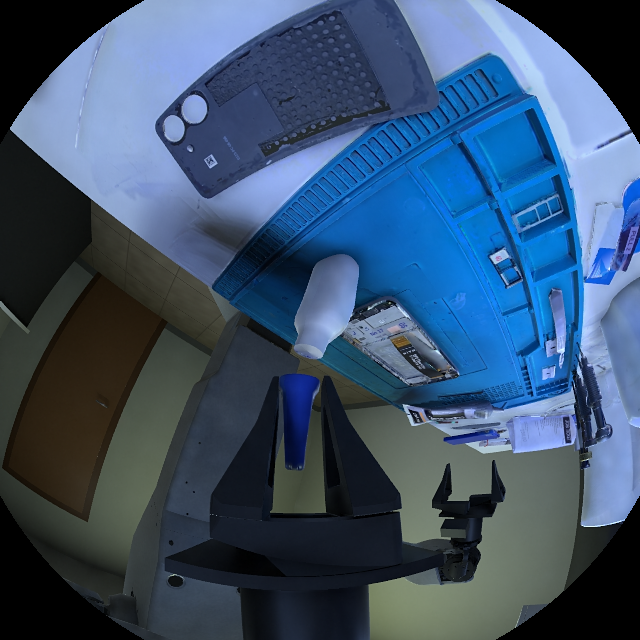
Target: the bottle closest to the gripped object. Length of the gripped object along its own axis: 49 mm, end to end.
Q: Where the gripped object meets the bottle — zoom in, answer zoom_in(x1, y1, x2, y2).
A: zoom_in(160, 280, 390, 510)
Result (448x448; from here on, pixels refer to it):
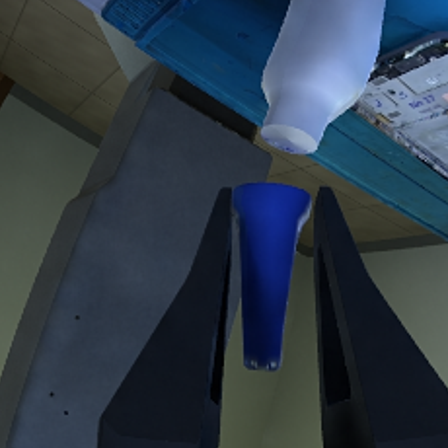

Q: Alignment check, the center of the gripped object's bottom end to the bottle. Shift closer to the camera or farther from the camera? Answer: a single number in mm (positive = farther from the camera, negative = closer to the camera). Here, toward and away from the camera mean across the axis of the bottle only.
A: 0.3

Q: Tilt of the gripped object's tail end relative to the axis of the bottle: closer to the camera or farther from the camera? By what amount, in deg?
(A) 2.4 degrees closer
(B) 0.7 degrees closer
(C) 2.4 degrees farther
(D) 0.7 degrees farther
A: C

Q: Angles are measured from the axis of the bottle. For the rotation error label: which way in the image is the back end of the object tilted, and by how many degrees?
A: Right, 10.7°

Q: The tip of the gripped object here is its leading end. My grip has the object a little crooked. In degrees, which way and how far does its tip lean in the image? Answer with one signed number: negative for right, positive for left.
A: 10.7°
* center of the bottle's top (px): (289, 140)
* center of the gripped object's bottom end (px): (272, 194)
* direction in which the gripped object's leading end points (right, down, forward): [0.04, -0.85, 0.53]
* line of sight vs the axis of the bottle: 62.8 degrees
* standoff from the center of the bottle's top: 18.5 mm
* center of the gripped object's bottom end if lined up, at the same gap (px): (273, 195)
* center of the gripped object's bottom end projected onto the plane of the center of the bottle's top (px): (287, 139)
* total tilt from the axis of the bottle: 10.9 degrees
